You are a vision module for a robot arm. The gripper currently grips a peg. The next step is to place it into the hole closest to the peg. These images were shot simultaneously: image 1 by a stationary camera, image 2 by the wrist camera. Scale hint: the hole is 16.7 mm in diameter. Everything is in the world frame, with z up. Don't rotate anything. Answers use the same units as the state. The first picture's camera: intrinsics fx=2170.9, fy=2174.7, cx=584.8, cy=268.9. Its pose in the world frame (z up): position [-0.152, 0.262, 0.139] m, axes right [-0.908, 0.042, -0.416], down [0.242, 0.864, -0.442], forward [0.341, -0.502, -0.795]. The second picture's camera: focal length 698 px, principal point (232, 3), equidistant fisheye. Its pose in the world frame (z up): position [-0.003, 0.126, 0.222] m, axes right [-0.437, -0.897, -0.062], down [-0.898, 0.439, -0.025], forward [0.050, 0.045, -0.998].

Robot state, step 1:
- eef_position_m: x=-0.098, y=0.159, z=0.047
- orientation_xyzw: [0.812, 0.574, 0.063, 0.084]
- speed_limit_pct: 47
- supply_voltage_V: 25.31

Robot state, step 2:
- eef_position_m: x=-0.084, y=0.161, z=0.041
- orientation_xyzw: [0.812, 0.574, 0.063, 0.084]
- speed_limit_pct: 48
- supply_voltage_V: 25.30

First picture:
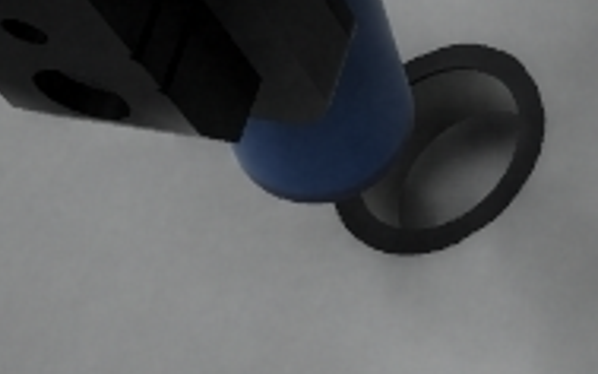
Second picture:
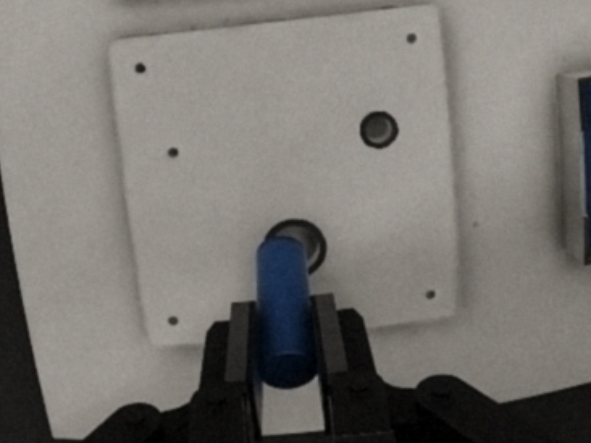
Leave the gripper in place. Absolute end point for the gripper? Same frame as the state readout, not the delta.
x=-0.084, y=0.161, z=0.041
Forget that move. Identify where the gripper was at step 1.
x=-0.098, y=0.159, z=0.047
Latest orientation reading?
[0.812, 0.574, 0.063, 0.084]
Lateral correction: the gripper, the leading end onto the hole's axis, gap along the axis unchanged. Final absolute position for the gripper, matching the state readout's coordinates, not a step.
x=-0.088, y=0.158, z=0.041
